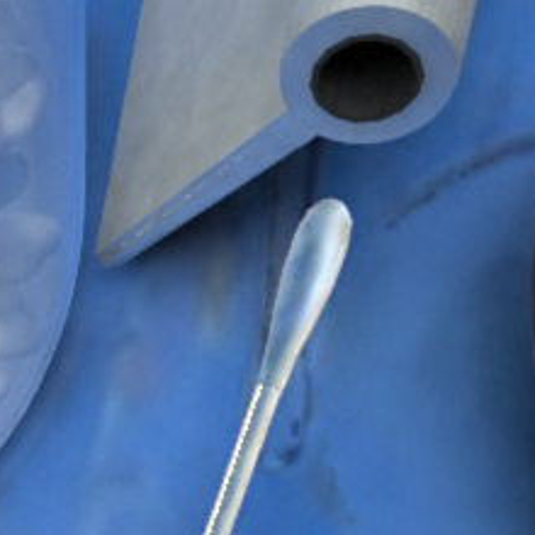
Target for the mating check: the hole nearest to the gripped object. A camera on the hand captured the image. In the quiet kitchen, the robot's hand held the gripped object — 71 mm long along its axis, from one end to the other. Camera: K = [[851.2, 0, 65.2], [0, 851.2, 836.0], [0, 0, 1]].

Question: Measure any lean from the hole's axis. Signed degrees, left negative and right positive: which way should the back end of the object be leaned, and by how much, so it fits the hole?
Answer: +8°

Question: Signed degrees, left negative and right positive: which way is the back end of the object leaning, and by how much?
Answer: -8°

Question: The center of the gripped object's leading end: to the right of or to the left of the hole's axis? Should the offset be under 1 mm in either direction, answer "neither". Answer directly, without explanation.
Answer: neither

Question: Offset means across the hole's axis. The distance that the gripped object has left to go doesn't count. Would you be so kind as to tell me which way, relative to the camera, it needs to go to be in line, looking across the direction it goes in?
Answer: Toward the camera

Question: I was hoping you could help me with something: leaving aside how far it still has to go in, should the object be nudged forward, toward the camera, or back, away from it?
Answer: forward

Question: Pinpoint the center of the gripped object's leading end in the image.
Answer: (334,205)

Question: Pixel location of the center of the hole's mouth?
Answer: (365,81)

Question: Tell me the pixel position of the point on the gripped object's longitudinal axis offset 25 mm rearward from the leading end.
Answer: (226,508)

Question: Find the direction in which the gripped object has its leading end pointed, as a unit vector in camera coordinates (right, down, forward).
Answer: [0.32, -0.94, -0.13]

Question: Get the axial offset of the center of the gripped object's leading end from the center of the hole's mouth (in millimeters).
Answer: 6 mm

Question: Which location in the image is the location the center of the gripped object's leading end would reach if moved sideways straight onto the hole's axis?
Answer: (347,164)

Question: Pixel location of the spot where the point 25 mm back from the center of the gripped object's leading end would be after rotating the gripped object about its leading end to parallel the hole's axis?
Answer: (266,517)

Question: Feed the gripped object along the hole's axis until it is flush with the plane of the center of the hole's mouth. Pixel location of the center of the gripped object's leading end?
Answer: (350,128)
